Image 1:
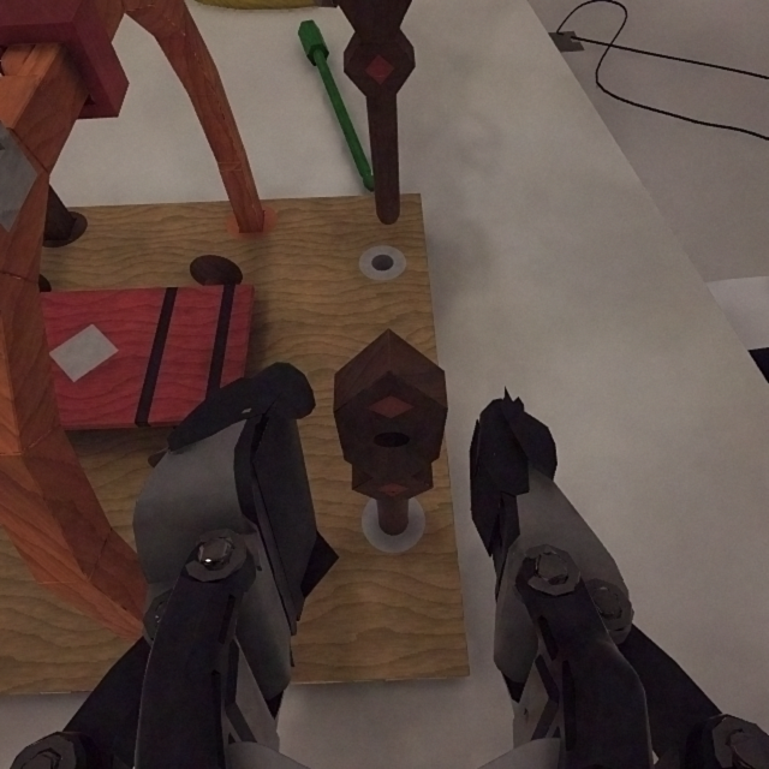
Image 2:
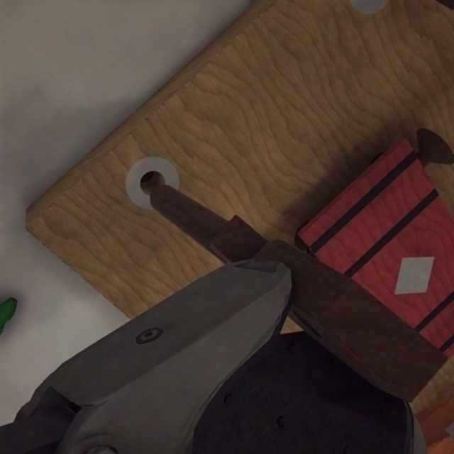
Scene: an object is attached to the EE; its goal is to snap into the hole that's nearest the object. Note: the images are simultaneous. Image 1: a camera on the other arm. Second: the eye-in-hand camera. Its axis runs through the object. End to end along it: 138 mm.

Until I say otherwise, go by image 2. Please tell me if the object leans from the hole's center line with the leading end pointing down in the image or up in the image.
down

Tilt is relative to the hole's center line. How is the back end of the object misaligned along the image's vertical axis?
Tilted up

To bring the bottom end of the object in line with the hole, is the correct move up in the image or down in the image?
down

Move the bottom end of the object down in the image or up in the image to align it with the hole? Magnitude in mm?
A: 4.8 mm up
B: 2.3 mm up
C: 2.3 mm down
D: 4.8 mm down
C

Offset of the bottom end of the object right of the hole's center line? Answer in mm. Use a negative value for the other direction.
-2.8

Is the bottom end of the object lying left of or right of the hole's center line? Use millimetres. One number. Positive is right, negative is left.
-2.8

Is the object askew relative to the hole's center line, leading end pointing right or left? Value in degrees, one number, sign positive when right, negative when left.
-6
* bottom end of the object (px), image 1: (388, 217)
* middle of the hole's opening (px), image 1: (382, 262)
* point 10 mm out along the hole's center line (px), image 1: (382, 248)
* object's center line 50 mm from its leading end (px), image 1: (382, 123)
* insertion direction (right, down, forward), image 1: [0.02, 0.51, 0.86]
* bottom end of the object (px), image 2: (160, 196)
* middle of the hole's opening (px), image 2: (152, 183)
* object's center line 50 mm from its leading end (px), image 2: (212, 231)
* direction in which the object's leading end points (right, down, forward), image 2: [-0.43, -0.27, 0.86]
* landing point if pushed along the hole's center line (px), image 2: (146, 179)
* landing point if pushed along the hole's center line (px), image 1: (389, 261)

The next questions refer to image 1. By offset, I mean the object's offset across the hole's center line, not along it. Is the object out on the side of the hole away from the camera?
Yes
